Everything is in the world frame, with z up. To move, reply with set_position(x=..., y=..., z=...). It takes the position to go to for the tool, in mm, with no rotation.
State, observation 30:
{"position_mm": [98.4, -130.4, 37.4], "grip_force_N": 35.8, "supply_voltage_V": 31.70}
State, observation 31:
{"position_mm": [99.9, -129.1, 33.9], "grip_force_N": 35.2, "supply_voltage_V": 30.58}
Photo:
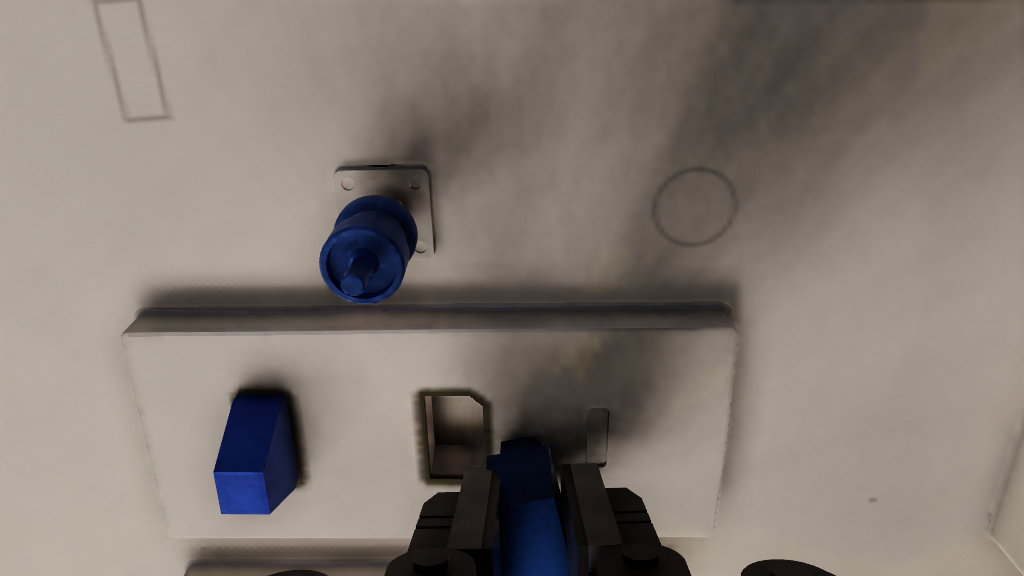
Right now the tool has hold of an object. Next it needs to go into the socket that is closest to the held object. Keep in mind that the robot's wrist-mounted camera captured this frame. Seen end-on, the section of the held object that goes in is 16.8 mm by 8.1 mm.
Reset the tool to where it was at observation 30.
set_position(x=98.4, y=-130.4, z=37.4)

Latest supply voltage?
30.58 V

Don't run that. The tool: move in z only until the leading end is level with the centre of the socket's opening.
set_position(x=99.9, y=-129.1, z=32.4)
